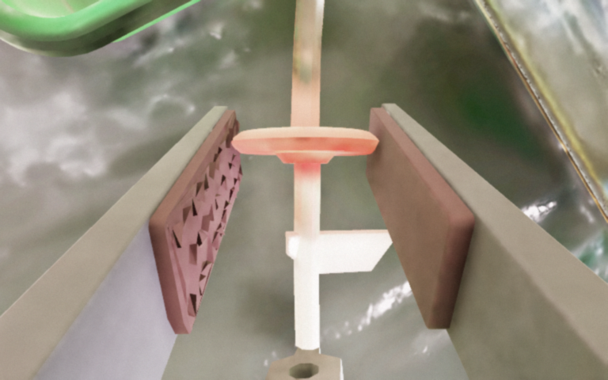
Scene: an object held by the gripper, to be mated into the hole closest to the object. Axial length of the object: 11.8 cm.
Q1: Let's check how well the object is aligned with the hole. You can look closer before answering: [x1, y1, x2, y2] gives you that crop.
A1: [200, 160, 420, 380]
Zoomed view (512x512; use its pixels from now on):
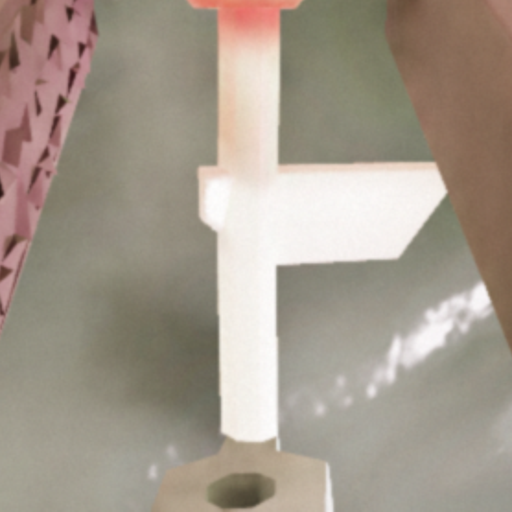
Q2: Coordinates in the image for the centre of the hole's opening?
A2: (240, 490)
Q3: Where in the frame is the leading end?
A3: (249, 429)
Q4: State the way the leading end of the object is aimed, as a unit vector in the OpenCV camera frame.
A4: [-0.01, 1.00, 0.06]
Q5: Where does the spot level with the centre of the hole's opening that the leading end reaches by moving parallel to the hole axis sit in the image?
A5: (255, 488)
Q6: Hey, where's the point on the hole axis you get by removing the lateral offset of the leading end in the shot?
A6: (234, 431)
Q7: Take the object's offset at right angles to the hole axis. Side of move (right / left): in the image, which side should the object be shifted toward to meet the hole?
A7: Left
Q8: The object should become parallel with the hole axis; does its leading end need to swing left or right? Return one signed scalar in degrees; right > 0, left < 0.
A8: +7
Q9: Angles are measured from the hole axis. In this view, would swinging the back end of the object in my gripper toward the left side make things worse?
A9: No
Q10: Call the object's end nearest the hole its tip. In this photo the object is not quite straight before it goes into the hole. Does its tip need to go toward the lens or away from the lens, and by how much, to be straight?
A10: Toward the lens, 4°
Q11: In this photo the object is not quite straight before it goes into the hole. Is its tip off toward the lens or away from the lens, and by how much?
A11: Away from the lens, 4°
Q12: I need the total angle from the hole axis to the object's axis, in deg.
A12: 7
